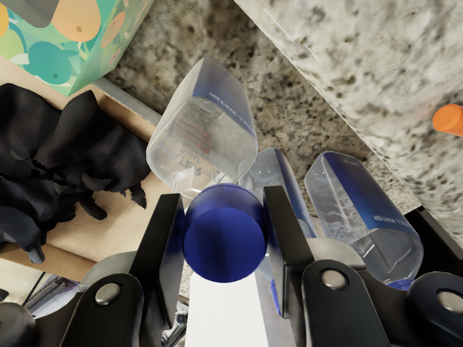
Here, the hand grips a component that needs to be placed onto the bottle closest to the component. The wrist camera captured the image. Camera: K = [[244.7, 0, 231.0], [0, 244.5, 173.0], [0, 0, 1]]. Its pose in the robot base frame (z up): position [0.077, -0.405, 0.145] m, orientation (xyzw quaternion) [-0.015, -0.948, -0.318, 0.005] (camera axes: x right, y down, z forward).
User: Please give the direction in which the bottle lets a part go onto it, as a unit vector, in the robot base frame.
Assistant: [0.00, 0.00, -1.00]

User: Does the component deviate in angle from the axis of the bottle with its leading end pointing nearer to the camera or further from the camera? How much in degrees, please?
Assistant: 27° further

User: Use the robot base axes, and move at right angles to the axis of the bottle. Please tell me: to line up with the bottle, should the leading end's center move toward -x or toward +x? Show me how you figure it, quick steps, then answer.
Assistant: Move to the right ≈ -14.1 mm, along [-0.99, 0.14, 0.00]
Move further from the camera ≈ 13.5 mm, along [0.14, 0.99, 0.00]
x: -14.1 × -0.99 + 13.5 × 0.14 = 15.8 mm
Answer: +x

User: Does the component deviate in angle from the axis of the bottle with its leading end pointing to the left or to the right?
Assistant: right

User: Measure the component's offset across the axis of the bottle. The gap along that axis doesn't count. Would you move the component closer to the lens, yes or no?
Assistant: No

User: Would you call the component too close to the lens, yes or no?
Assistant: Yes

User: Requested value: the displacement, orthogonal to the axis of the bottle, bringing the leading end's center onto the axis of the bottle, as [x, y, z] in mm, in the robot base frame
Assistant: [15.8, 11.4, 0.0]

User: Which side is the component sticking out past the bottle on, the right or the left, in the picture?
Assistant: right

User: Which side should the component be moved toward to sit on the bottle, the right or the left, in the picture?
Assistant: left

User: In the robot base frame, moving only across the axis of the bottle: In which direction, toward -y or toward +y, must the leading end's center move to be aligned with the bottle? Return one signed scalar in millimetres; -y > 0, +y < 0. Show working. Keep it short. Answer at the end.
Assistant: Move to the right ≈ -14.1 mm, along [-0.99, 0.14, 0.00]
Move further from the camera ≈ 13.5 mm, along [0.14, 0.99, 0.00]
y: -14.1 × 0.14 + 13.5 × 0.99 = 11.4 mm
Answer: -11.4

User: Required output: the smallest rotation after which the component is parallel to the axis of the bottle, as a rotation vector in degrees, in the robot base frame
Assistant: [-28, 0, 0]
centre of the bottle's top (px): (194, 208)
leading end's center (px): (225, 221)
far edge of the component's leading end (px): (220, 258)
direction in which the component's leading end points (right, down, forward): [0.00, -0.16, 0.99]
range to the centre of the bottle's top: 12.2 cm
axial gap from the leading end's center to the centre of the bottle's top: 19.3 mm
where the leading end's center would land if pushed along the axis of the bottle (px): (225, 189)
